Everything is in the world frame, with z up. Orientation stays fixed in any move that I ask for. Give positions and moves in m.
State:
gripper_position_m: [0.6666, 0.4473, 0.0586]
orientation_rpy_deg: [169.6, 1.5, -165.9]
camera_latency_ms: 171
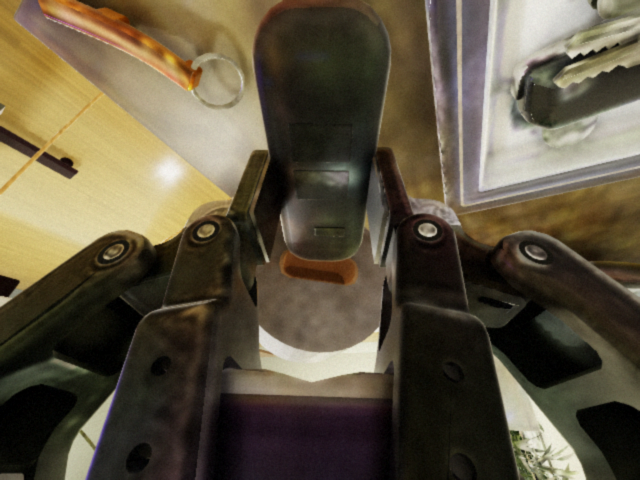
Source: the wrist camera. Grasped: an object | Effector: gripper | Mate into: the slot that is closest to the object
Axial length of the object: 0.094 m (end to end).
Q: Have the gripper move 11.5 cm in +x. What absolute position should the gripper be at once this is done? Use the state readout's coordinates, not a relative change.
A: [0.7816, 0.4473, 0.0586]

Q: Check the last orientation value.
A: [169.6, 1.5, -165.9]
